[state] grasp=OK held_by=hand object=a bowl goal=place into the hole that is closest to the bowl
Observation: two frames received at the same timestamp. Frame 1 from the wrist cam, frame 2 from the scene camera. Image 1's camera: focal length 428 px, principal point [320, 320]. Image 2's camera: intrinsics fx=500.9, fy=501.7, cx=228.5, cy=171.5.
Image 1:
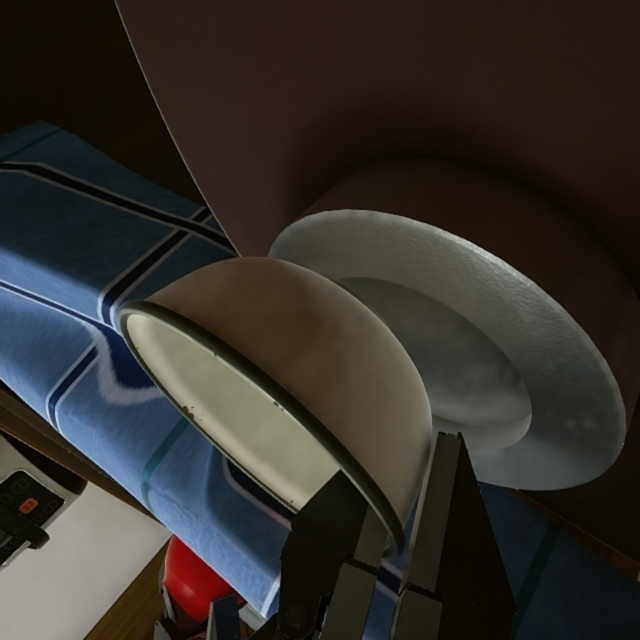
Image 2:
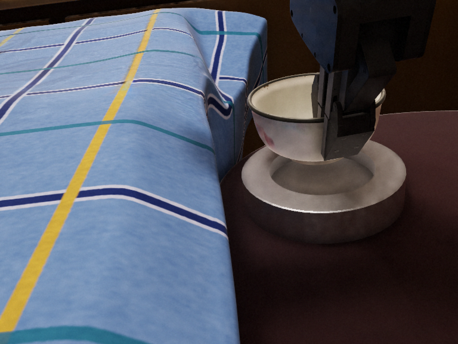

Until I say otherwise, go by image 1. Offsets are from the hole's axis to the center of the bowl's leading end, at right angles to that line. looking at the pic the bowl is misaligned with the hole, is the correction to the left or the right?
to the right
